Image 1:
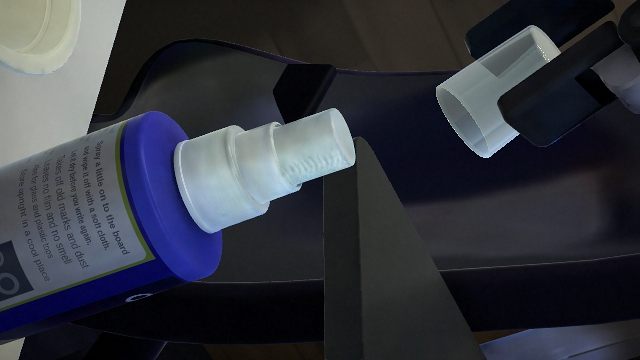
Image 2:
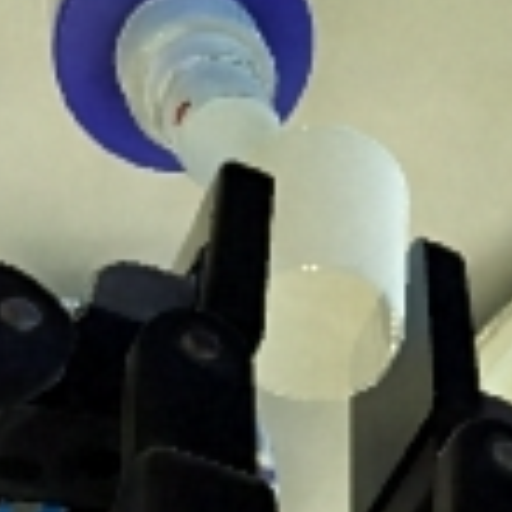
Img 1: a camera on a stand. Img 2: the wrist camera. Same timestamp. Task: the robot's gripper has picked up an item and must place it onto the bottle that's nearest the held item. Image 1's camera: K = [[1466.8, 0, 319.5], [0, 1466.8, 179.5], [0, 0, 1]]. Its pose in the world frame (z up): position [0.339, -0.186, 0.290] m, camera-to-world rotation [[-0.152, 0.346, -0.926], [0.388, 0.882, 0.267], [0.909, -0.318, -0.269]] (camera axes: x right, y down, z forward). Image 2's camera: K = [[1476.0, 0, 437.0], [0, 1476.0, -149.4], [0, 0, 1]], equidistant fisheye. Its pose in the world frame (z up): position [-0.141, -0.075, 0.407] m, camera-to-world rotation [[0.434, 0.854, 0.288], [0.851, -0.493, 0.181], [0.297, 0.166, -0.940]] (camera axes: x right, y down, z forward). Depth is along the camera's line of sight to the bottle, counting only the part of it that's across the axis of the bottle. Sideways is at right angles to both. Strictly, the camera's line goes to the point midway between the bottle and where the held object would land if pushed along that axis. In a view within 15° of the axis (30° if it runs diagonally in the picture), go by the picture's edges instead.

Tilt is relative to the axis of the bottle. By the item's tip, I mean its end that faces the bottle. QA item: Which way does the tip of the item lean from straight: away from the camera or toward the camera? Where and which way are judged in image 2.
The tip leans 2° toward the camera.

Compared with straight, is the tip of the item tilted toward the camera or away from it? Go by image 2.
The tip is tilted 2° toward the camera.

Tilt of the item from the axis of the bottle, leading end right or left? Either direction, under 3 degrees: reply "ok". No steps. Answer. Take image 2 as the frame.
right

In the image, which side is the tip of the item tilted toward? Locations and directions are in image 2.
Right
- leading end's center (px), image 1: [462, 122]
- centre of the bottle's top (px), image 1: [344, 136]
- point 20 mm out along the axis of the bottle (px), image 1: [410, 112]
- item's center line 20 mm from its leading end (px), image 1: [520, 80]
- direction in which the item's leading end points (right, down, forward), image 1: [-0.76, 0.55, 0.35]
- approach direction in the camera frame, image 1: [-0.91, 0.32, 0.27]
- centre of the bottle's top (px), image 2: [232, 145]
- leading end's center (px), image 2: [319, 199]
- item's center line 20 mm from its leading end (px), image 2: [316, 282]
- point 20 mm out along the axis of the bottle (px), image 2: [255, 193]
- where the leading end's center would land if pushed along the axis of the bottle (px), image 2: [273, 120]
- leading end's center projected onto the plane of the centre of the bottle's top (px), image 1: [355, 159]
